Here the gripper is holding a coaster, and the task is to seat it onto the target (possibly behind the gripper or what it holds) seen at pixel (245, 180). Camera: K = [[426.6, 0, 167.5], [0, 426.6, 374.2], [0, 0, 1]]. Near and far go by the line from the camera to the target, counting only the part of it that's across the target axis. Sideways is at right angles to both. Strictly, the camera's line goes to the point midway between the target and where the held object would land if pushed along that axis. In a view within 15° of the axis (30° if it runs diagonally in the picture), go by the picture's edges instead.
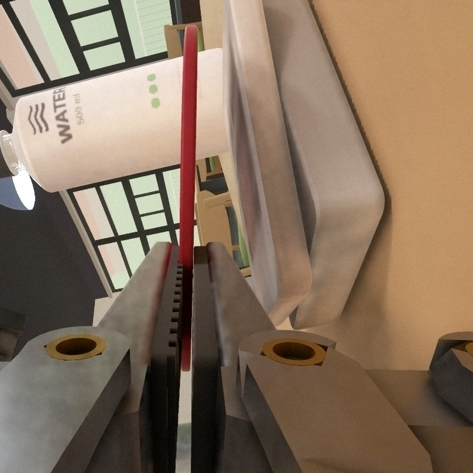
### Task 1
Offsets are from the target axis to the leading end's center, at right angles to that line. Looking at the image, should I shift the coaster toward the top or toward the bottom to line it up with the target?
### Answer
Shift it toward the top of the image.
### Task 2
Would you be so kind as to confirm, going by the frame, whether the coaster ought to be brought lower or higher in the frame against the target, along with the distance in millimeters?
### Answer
Higher, 8.4 mm
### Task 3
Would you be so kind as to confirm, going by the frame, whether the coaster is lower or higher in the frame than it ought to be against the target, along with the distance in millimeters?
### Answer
Lower, 8.4 mm
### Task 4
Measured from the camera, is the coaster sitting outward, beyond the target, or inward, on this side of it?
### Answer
Inward
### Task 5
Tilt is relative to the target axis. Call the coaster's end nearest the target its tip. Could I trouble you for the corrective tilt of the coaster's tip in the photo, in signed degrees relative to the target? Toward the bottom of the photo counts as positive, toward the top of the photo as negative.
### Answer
-11°
